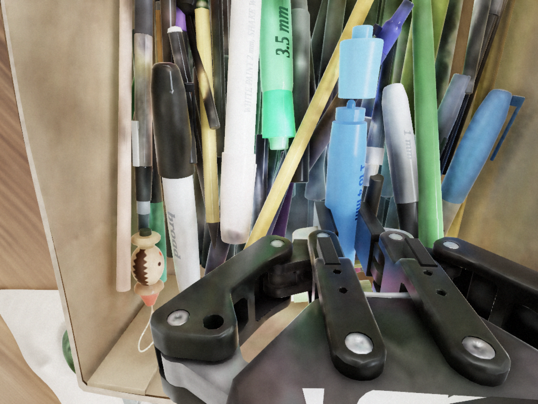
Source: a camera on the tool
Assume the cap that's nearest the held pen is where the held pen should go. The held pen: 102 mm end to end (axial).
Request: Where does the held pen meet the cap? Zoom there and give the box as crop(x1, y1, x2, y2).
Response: crop(280, 90, 410, 220)
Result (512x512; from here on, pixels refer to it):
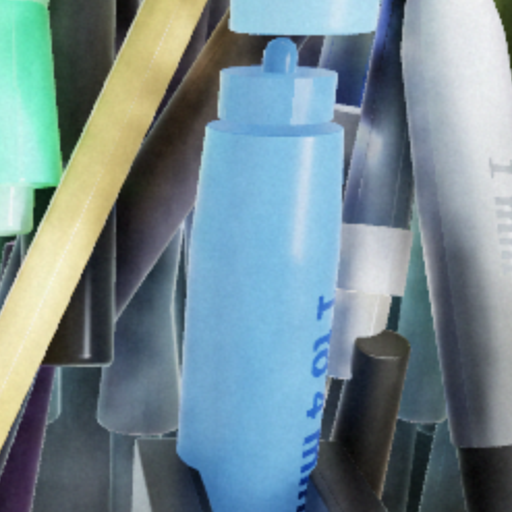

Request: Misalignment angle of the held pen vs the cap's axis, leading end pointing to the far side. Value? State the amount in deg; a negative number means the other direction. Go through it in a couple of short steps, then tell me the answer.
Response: Leading end at (281, 37)
50 mm back along its center line: (247, 447)
If it were straight, that would be at (249, 449)
The difference has a component of 1.4 px to the far side
At about 2.92 px/mm, that's 1.4 / 2.92 = 0.5 mm
Its tail end leans asin(0.5 / 50) = 1° that way, so its leading end points to the near side
=> -1

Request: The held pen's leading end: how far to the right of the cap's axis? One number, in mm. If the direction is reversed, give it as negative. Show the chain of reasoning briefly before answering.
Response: Leading end at (281, 37), cap at (301, 30)
Gap along the axis ≈ 0.8 mm
Pushed straight in, it lands at (282, 30)
Its miss has a component of 19.3 px left
Scale that way ≈ 9.2 px/mm
Offset = 19.3 / 9.2 = 2.1 mm
=> -2.1
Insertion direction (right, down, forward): [-0.02, -0.93, -0.37]
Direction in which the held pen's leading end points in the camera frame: [-0.01, -0.92, -0.38]
